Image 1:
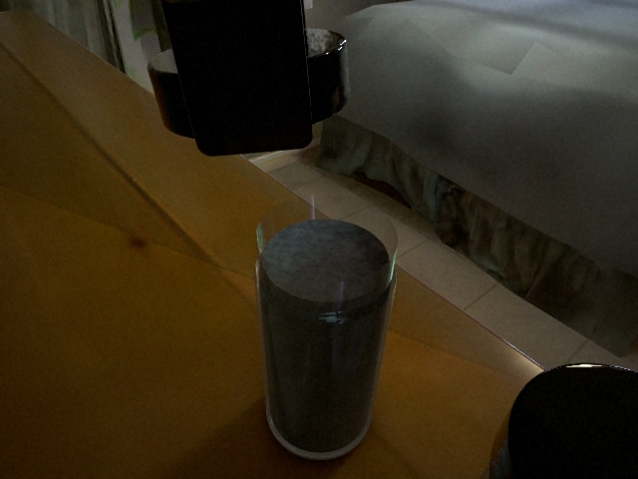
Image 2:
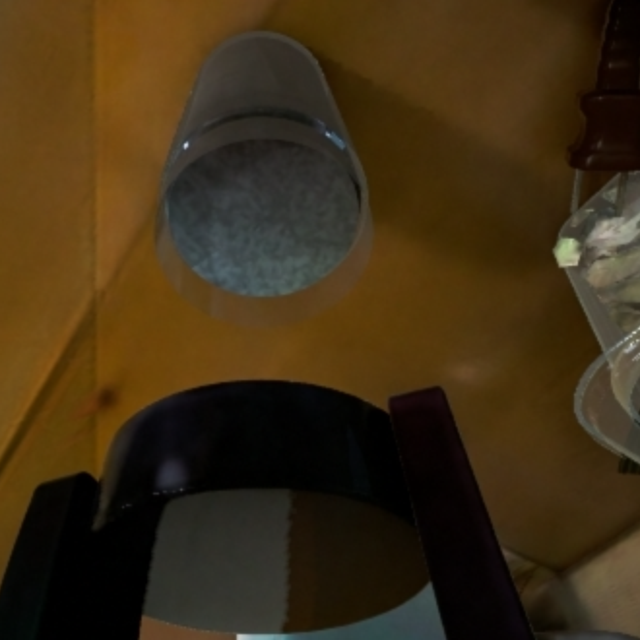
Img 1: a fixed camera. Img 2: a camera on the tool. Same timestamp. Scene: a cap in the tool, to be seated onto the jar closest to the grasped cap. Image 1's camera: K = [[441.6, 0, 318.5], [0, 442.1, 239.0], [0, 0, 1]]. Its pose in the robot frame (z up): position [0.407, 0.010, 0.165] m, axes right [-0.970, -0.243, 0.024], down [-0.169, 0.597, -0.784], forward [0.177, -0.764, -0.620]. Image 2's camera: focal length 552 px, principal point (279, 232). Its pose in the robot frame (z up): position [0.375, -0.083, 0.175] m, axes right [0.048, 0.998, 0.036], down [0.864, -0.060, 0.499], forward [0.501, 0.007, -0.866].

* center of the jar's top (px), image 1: (325, 256)
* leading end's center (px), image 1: (257, 104)
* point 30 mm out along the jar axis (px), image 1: (329, 163)
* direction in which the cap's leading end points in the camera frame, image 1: [0.09, 0.82, 0.56]
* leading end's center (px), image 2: (263, 475)
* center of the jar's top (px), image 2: (264, 220)
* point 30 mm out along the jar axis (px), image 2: (266, 319)
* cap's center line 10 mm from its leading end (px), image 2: (262, 549)
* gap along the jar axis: 41.9 mm
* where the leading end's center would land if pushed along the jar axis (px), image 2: (261, 299)
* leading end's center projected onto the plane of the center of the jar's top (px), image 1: (266, 241)
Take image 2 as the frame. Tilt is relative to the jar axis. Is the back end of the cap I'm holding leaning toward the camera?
No.
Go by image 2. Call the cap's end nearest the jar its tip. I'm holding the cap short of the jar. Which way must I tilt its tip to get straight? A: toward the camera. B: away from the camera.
B
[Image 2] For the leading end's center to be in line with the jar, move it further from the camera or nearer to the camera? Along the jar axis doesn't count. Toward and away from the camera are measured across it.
nearer
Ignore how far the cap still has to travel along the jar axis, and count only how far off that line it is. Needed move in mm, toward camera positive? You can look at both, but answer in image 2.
18.9 mm
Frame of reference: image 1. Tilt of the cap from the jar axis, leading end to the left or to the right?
right
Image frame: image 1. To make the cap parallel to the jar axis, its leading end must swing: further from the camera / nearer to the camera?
further
